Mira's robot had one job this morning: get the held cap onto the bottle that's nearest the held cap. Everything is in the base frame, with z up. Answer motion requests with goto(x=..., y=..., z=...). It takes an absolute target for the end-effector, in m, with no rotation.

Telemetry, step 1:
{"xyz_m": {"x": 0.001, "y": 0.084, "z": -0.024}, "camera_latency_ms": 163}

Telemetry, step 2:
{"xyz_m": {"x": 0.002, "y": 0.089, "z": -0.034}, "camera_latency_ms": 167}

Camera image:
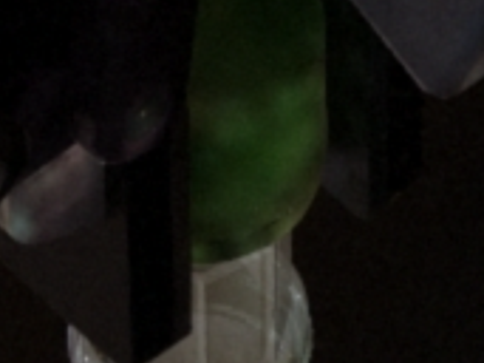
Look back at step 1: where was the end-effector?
{"x": 0.001, "y": 0.084, "z": -0.024}

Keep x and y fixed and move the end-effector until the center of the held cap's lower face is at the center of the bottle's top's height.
goto(x=0.002, y=0.089, z=-0.042)

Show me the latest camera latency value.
167 ms

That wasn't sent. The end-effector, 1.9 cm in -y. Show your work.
Now at {"x": 0.002, "y": 0.089, "z": -0.034}
Move by {"x": 0.000, "y": -0.019, "z": 0.000}
x: 0.002 + 0.000 = 0.002
y: 0.089 - 0.019 = 0.070
z: -0.034 + 0.000 = -0.034
Final answer: goto(x=0.002, y=0.070, z=-0.034)
